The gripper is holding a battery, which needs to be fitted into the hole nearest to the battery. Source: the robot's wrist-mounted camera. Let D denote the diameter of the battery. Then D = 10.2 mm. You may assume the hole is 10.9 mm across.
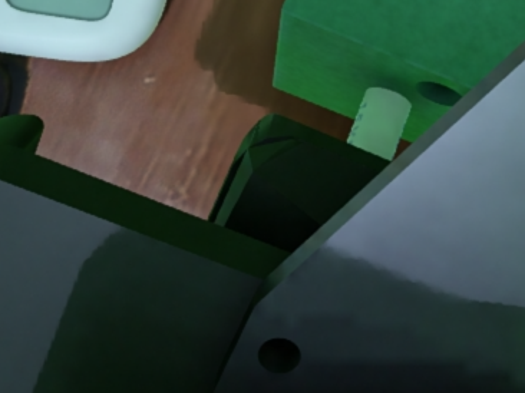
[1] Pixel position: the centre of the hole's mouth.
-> (439, 94)
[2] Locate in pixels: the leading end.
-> (389, 96)
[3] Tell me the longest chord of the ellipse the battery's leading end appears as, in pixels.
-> 48 px
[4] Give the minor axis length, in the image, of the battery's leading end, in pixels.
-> 17 px
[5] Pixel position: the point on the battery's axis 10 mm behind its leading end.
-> (374, 138)
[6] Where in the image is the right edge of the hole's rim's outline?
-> (464, 103)
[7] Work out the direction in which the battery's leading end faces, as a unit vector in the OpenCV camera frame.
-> [0.33, -0.89, 0.31]
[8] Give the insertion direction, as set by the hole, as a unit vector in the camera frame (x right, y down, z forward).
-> [0.34, -0.89, 0.30]
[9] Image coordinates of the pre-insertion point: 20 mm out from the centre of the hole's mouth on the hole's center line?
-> (408, 180)
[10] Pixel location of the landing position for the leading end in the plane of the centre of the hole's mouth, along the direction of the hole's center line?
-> (393, 86)
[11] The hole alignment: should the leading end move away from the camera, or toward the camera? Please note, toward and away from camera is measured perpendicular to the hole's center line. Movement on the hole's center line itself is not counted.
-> toward
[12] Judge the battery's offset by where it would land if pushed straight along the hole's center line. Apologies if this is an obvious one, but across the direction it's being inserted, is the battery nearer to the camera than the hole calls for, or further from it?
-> further
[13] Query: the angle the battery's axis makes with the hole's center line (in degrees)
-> 0.8 degrees
